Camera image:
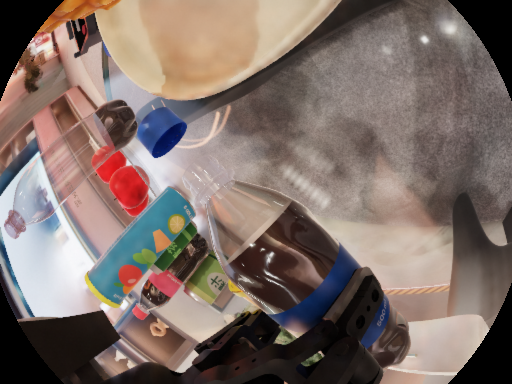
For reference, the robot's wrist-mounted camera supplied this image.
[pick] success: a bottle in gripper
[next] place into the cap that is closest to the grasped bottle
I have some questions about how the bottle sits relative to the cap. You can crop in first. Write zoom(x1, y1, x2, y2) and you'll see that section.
zoom(90, 60, 300, 270)
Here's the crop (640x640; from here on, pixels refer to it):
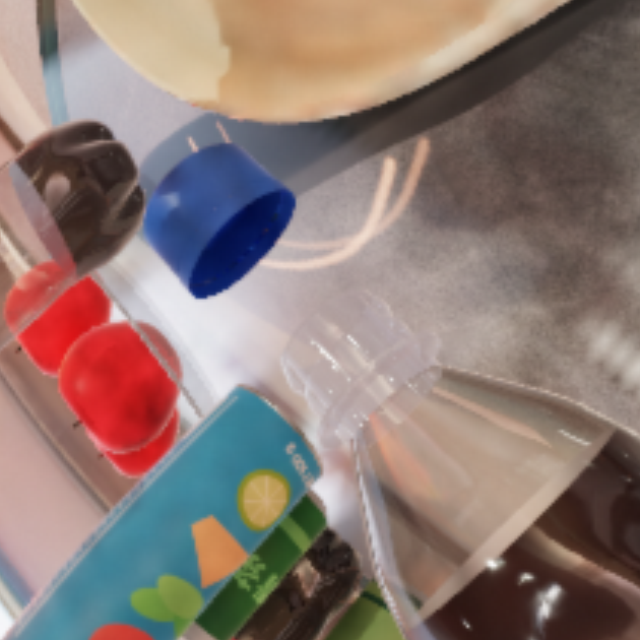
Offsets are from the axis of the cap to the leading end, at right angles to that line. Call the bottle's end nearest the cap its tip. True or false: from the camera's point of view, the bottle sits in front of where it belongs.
False
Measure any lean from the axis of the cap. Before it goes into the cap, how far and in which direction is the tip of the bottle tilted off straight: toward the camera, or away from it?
14° away from the camera
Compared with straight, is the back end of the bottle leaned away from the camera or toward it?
Toward the camera
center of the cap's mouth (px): (232, 233)
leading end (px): (326, 332)
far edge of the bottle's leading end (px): (341, 348)
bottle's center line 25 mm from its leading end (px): (403, 416)
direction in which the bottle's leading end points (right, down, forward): [-0.70, -0.71, 0.10]
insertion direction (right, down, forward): [-0.71, -0.69, -0.14]
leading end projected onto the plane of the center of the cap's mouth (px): (233, 238)
